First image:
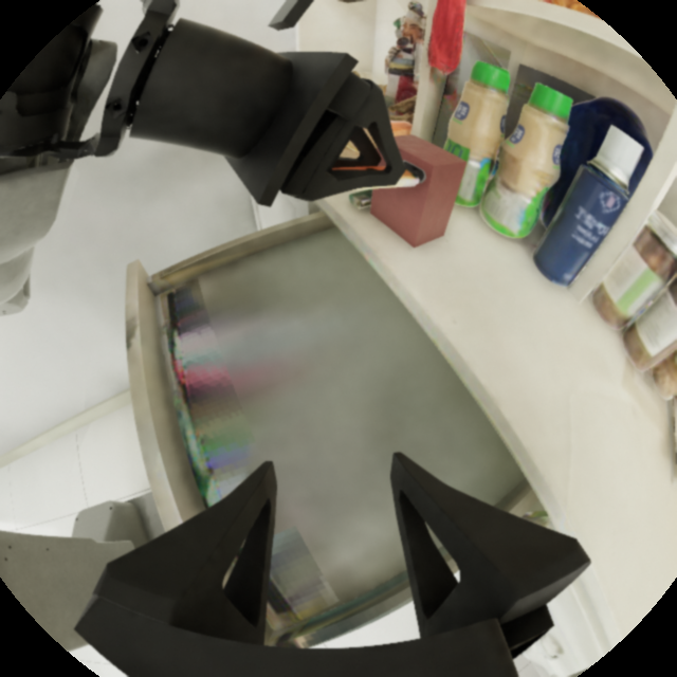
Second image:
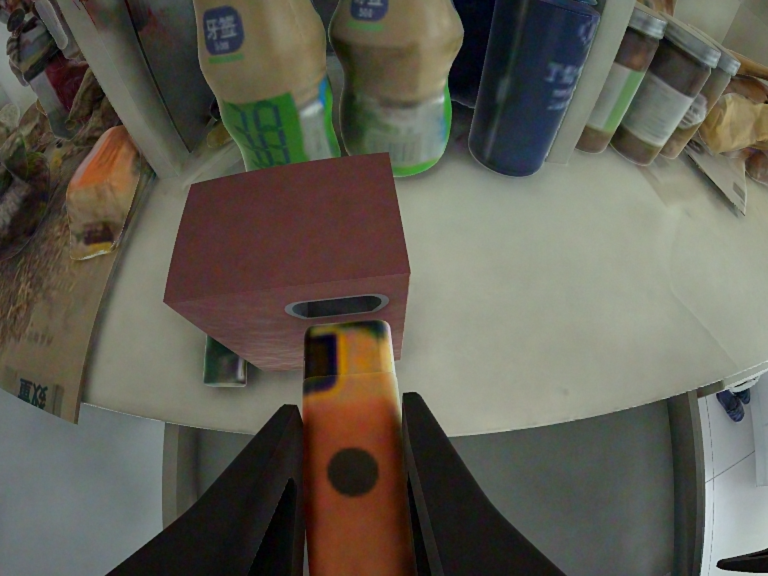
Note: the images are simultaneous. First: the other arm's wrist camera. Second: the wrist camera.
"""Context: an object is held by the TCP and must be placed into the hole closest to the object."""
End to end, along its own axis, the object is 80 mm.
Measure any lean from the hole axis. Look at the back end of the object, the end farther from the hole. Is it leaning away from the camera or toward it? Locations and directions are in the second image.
Toward it
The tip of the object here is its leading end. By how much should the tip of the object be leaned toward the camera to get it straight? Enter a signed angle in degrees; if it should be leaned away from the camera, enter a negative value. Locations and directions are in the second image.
9°
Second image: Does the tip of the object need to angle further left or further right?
Further left
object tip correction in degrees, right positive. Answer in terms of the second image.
-2
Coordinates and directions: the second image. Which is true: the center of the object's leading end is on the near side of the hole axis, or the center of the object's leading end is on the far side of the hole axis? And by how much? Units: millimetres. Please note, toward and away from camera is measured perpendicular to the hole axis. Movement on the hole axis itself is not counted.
far side, 2.4 mm
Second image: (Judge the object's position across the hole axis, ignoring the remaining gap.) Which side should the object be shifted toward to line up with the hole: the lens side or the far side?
the lens side
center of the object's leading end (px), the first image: [409, 176]
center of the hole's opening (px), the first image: [412, 171]
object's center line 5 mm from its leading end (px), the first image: [404, 176]
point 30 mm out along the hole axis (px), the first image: [383, 177]
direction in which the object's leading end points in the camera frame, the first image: [0.83, -0.36, 0.43]
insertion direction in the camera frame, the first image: [0.83, -0.46, 0.30]
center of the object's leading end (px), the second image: [346, 329]
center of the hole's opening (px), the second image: [336, 307]
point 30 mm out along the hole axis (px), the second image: [346, 424]
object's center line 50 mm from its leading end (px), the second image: [360, 532]
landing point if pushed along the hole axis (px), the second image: [345, 310]
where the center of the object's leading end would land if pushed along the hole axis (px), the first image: [413, 175]
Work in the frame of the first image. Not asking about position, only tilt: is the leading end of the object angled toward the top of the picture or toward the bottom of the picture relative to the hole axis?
down
